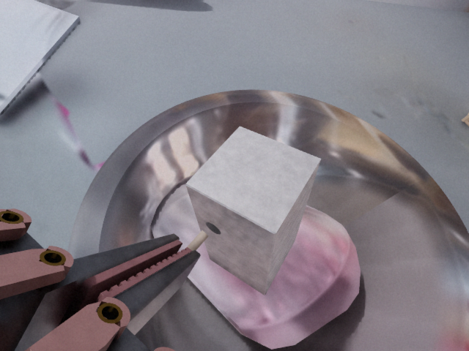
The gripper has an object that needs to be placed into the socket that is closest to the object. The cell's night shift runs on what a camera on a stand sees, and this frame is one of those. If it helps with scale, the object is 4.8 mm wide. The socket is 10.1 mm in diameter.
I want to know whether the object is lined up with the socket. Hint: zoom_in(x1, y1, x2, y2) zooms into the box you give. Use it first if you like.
zoom_in(150, 180, 250, 280)
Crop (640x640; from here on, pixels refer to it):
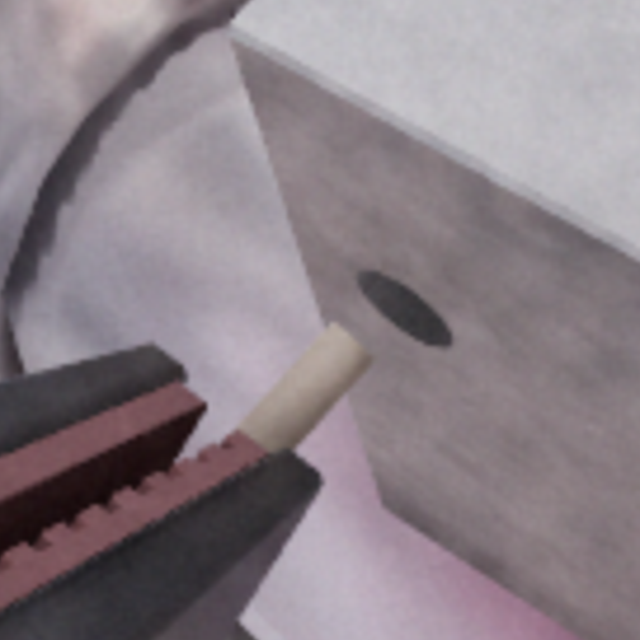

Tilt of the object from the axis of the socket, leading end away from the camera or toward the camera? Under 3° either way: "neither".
Toward

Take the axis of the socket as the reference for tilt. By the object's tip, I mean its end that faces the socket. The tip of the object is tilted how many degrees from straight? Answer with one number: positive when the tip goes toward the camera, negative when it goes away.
+13°
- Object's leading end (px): (353, 340)
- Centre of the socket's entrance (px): (403, 308)
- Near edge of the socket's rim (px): (416, 293)
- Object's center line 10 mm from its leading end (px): (268, 435)
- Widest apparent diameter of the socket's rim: 120 px
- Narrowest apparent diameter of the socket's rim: 38 px
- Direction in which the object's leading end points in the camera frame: [0.65, -0.70, 0.28]
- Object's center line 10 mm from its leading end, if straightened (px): (277, 438)
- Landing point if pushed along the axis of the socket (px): (391, 292)
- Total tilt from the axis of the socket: 14°
